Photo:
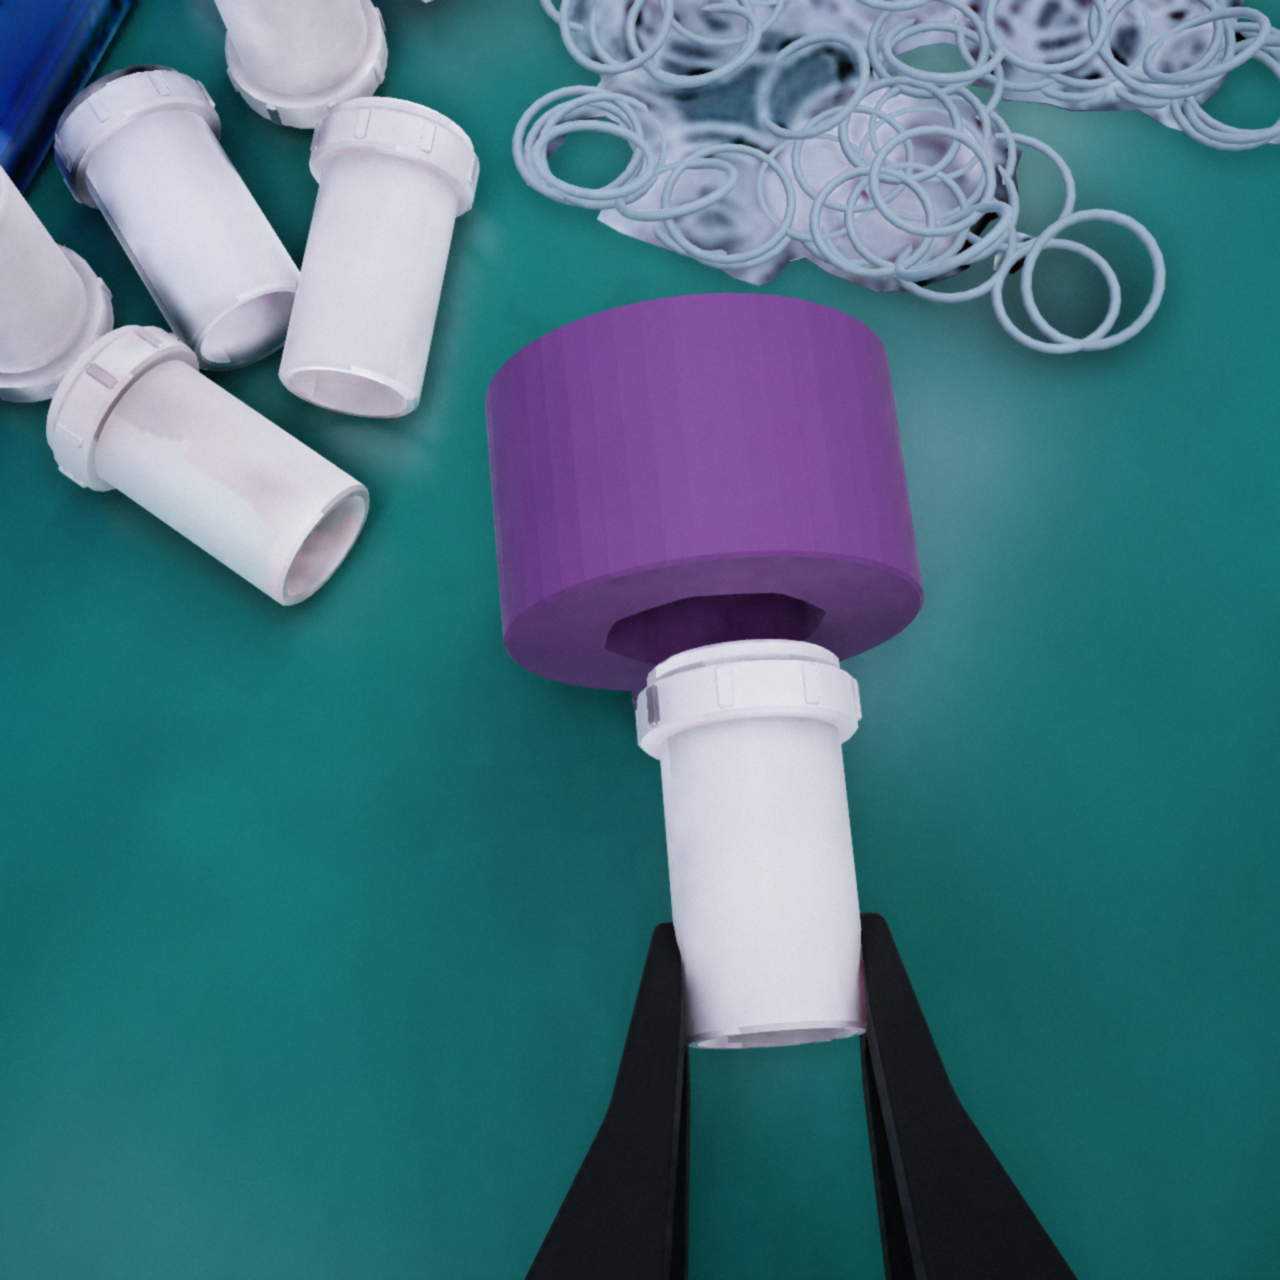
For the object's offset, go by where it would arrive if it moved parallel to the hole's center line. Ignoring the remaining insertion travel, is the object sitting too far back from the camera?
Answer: No.
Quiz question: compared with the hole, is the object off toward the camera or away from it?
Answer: Toward it
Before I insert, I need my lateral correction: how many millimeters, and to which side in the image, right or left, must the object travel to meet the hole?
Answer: 3.4 mm, left
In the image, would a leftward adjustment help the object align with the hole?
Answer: Yes
